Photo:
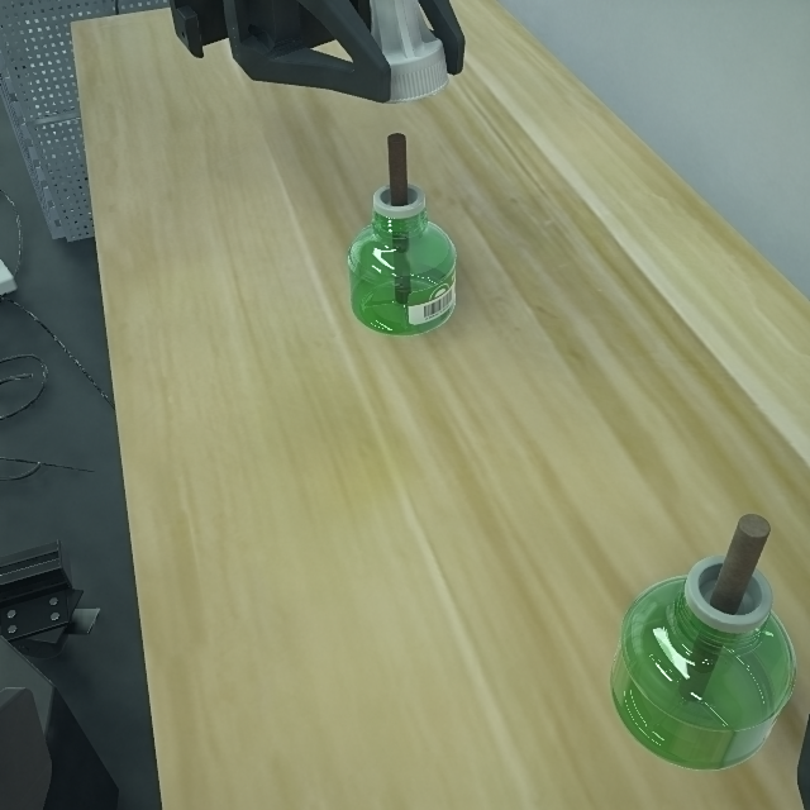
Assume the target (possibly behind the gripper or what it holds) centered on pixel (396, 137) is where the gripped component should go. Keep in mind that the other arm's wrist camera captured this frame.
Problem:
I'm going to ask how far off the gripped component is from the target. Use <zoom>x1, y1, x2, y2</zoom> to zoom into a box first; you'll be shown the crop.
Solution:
<zoom>280, 0, 520, 240</zoom>
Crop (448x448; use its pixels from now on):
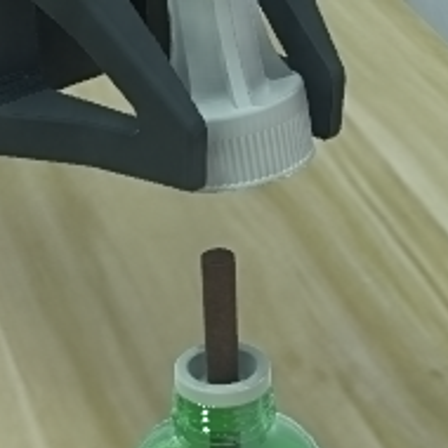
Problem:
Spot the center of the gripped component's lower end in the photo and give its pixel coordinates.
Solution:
(240, 164)
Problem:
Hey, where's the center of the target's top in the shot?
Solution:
(217, 255)
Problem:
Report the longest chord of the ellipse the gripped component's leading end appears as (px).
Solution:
153 px
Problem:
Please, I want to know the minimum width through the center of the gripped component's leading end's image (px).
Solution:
50 px
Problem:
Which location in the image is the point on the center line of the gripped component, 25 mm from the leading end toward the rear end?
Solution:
(216, 30)
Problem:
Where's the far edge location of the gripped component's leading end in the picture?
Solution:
(240, 139)
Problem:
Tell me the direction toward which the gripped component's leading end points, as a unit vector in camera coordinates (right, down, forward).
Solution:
[0.18, 0.78, 0.60]
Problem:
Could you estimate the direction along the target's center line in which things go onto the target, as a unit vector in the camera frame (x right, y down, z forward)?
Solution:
[0.03, 0.71, 0.70]
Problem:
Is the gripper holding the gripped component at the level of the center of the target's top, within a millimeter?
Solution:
no
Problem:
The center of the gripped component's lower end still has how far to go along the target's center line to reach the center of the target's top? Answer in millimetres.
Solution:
23 mm
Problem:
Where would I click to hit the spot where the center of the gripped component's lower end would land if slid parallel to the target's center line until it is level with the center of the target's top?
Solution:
(243, 275)
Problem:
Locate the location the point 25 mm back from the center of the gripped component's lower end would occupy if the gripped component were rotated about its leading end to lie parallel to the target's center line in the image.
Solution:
(236, 33)
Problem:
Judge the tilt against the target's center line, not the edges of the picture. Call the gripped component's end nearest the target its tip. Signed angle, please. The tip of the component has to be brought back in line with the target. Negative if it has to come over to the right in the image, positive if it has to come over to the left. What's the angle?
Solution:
8.3°
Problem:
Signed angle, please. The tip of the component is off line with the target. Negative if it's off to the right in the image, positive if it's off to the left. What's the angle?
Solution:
-8.3°
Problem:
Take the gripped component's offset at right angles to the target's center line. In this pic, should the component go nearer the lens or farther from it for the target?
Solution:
Farther
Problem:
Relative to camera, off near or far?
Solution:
Near
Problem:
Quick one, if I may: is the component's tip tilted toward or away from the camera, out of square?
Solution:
Toward
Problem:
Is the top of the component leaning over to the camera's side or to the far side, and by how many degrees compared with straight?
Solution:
To the far side, 6.7 degrees.
